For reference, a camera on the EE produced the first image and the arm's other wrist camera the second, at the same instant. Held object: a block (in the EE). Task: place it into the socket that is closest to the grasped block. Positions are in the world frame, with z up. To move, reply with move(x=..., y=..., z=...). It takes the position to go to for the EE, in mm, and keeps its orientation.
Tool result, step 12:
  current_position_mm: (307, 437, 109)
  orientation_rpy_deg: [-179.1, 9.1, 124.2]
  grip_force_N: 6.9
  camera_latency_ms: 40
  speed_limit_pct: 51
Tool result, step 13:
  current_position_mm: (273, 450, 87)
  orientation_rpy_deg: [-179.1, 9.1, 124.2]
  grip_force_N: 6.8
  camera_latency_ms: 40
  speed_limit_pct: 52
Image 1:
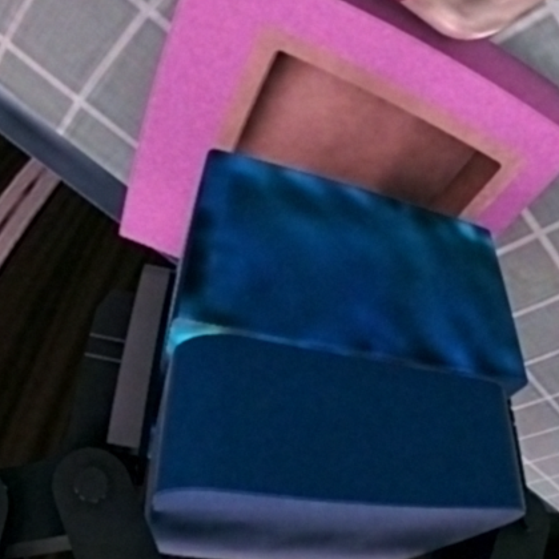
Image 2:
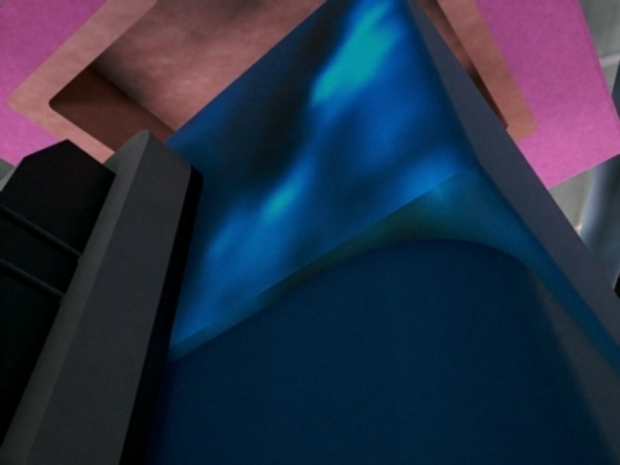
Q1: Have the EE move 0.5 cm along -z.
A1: move(x=273, y=450, z=82)

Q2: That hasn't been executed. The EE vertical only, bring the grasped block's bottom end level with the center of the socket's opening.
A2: move(x=273, y=450, z=53)
